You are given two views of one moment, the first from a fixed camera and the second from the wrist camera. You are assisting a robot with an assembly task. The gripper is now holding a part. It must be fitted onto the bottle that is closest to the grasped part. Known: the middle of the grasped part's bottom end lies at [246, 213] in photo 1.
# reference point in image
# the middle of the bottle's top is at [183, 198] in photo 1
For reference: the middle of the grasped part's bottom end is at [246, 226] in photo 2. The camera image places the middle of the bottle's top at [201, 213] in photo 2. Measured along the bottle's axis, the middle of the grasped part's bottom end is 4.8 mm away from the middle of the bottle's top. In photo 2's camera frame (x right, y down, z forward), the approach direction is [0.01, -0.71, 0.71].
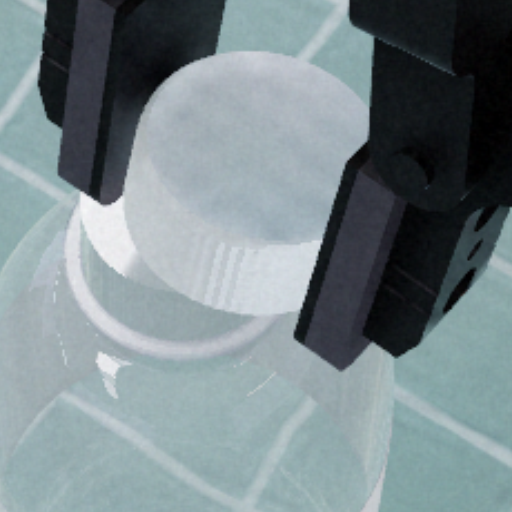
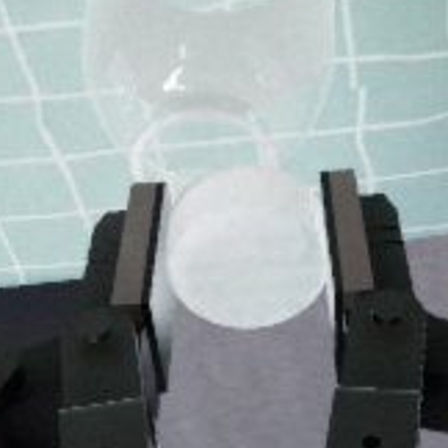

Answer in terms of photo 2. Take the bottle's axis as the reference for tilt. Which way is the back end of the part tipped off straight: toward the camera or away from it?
The back end is tipped toward the camera.
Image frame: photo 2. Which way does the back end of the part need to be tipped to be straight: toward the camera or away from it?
The back end needs to be tipped away from the camera.
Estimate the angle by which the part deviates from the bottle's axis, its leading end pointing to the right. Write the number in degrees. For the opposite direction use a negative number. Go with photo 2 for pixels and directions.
0
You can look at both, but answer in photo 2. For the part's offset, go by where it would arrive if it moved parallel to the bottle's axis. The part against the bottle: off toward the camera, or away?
toward the camera
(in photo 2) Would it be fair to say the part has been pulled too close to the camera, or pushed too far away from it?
pulled
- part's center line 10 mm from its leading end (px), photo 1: [259, 163]
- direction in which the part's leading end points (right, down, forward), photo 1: [-0.10, 0.58, 0.81]
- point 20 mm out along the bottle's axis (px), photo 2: [198, 294]
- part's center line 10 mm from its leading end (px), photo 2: [247, 259]
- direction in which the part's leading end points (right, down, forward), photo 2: [0.00, -0.56, 0.83]
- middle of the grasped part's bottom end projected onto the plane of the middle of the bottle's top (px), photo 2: [246, 207]
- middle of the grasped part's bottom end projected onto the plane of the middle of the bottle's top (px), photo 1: [245, 232]
